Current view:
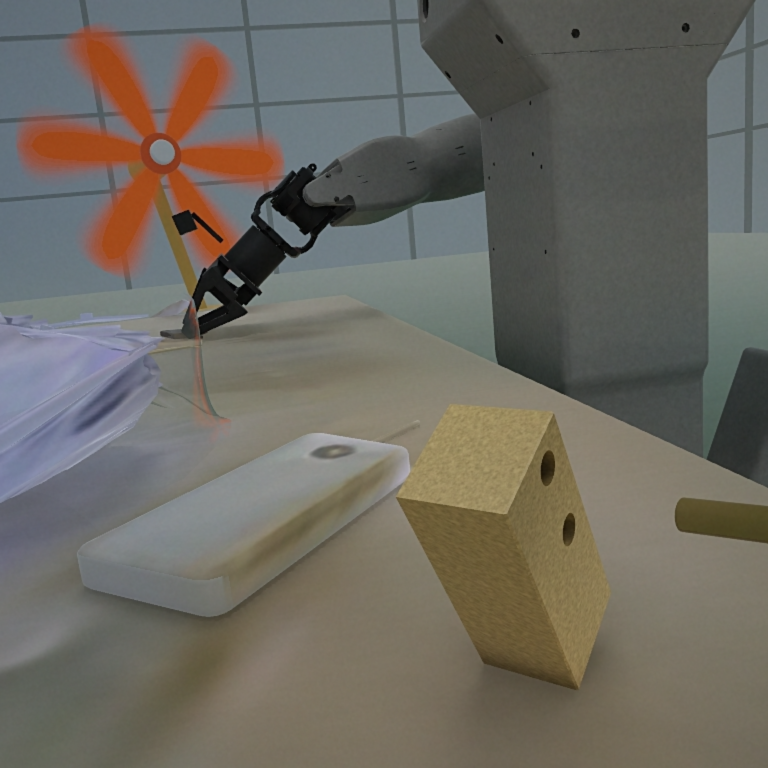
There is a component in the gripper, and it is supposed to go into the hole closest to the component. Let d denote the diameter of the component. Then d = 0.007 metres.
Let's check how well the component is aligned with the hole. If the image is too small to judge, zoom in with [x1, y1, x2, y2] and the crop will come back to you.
[400, 350, 740, 690]
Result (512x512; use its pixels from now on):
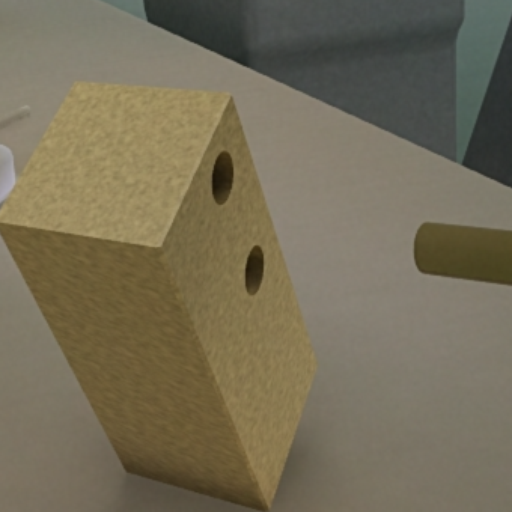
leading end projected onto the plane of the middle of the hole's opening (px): x=217, y=218
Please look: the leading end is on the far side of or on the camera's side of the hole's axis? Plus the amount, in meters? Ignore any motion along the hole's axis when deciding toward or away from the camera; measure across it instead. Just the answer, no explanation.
camera's side, 0.0005 m
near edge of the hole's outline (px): x=212, y=176
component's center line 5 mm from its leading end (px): x=461, y=252
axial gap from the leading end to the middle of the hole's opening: 0.0297 m
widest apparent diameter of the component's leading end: 52 px
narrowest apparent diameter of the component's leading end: 22 px
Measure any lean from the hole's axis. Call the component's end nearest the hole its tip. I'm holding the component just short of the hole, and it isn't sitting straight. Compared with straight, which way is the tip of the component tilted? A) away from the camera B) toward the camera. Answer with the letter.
A
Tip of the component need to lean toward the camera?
Yes
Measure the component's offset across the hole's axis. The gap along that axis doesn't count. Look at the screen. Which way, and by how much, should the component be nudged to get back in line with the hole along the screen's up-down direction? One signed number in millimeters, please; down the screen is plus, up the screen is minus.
-6.1 mm
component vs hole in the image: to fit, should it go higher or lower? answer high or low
high
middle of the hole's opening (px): x=222, y=177
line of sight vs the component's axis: 66°
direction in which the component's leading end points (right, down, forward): [-0.70, 0.01, 0.71]
